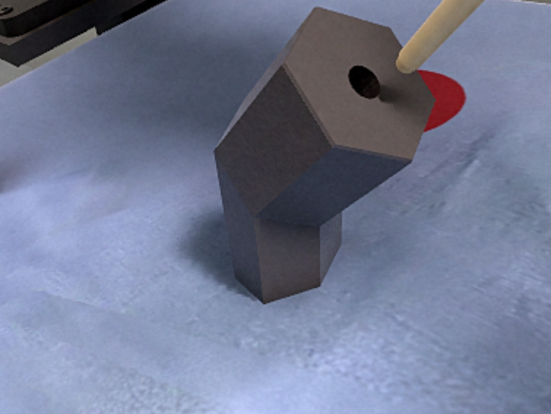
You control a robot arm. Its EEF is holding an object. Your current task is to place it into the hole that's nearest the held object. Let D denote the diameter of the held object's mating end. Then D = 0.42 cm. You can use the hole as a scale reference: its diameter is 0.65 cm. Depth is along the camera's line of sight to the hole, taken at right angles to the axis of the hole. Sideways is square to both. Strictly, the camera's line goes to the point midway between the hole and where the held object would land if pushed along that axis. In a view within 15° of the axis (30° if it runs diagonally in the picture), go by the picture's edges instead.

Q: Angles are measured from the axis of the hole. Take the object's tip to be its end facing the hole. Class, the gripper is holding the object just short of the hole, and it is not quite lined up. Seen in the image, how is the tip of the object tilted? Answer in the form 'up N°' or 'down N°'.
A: down 5°

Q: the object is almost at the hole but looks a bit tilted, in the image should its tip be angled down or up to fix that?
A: its tip should be angled up.

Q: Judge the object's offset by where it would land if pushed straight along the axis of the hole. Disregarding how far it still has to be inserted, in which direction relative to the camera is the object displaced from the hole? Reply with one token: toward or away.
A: away

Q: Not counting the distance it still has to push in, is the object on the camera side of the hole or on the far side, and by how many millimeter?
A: On the far side, 1.4 mm.

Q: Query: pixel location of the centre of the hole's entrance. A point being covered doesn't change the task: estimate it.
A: (364, 82)

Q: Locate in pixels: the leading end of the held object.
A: (403, 66)

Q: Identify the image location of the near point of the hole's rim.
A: (354, 91)

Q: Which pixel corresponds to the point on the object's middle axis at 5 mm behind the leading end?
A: (426, 41)

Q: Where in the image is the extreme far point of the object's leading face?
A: (408, 61)

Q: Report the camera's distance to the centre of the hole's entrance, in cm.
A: 10.7 cm

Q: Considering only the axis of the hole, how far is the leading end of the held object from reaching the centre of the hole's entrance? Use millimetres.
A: 5.6 mm

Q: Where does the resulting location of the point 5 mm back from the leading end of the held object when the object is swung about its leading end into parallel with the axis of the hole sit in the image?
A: (428, 43)

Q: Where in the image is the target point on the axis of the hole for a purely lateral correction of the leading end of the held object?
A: (388, 58)

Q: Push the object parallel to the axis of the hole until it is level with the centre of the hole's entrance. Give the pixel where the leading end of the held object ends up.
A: (378, 89)
